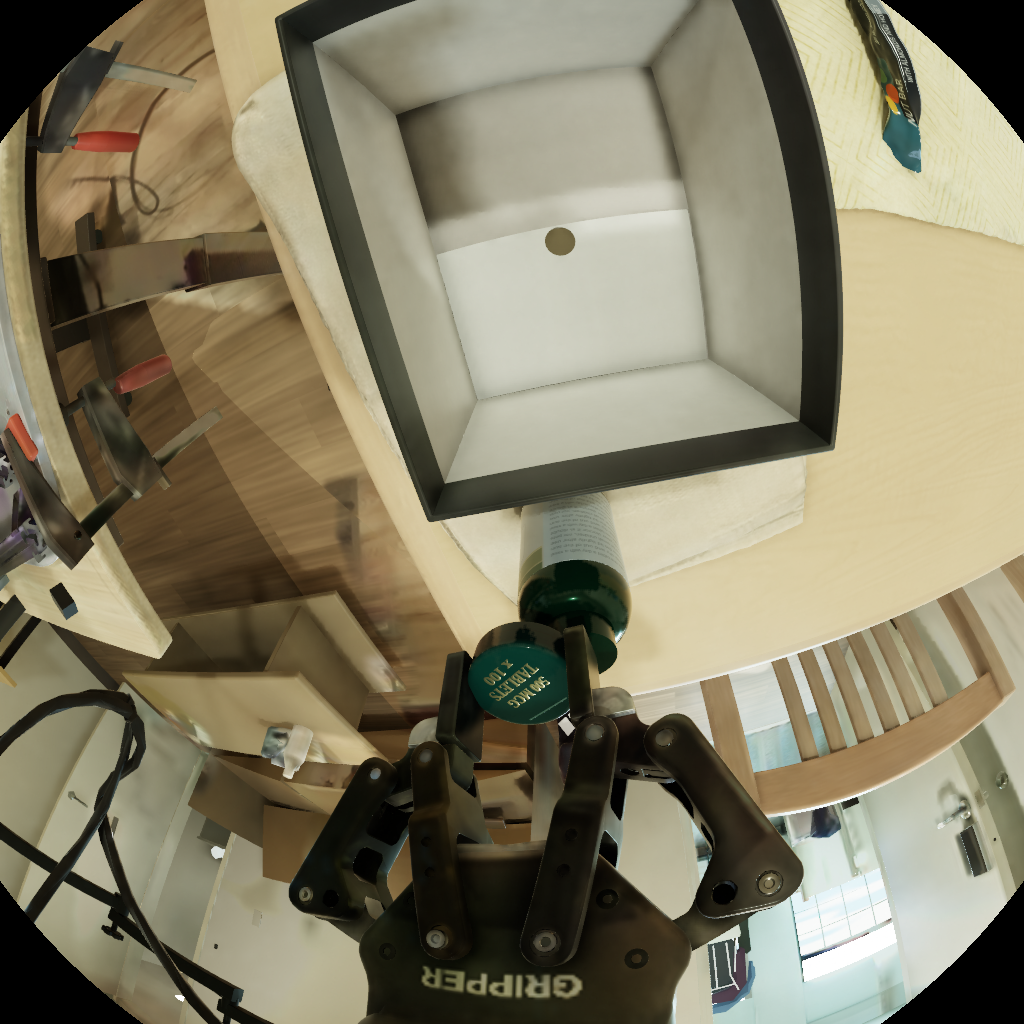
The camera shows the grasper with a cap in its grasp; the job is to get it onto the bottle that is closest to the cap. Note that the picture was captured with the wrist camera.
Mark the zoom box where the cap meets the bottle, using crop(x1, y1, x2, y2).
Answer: crop(400, 520, 660, 780)
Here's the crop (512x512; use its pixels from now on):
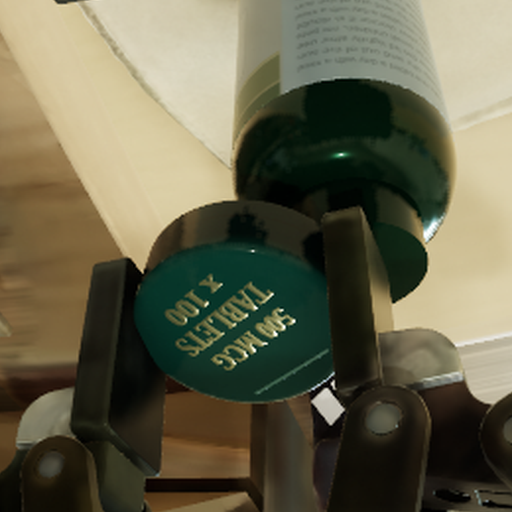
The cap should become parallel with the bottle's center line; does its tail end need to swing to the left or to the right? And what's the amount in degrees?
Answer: 5 degrees right
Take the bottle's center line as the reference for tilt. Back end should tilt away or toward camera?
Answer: away
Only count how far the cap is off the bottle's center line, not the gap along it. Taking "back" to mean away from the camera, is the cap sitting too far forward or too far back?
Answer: too far forward
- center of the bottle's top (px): (352, 270)
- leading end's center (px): (250, 283)
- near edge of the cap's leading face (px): (246, 198)
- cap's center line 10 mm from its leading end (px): (243, 318)
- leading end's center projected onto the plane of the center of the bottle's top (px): (250, 257)
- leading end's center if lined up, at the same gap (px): (354, 296)
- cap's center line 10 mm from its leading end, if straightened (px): (248, 326)
